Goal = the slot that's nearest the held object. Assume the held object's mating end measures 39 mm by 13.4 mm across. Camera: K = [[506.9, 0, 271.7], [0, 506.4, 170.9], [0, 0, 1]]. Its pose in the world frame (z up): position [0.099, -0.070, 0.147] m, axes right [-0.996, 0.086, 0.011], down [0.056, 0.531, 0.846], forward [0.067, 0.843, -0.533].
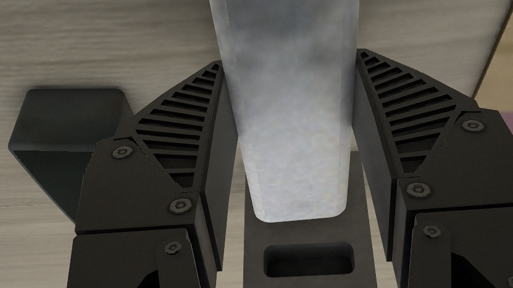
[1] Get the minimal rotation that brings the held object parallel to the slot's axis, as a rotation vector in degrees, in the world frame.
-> [-5, 0, 0]
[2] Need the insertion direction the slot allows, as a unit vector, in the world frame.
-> [0.00, 1.00, 0.00]
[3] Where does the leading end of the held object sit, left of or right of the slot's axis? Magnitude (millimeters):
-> 2.2 mm left
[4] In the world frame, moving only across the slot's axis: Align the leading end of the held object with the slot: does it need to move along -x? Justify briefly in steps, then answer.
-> Move right ≈ 2.2 mm, along [-1.00, 0.00, -0.03]
Move farther from the camera ≈ -14.4 mm, along [0.03, 0.00, -1.00]
x: 2.2 × -1.0 + -14.4 × 0.03 = -2.6 mm
Answer: Yes
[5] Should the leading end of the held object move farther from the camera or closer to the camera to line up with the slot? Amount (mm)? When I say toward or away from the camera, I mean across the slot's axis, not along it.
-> 14.4 mm closer
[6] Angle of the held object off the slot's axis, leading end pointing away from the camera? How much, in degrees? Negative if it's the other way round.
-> -5
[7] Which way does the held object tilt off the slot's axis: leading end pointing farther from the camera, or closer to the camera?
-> Closer
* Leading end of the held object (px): [299, 210]
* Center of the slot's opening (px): [308, 259]
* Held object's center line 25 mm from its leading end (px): [297, 176]
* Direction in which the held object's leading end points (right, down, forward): [0.08, 0.60, 0.80]
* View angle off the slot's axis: 22 degrees
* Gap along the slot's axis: 20.8 mm
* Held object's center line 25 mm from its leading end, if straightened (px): [297, 180]
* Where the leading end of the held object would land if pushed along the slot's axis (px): [301, 231]
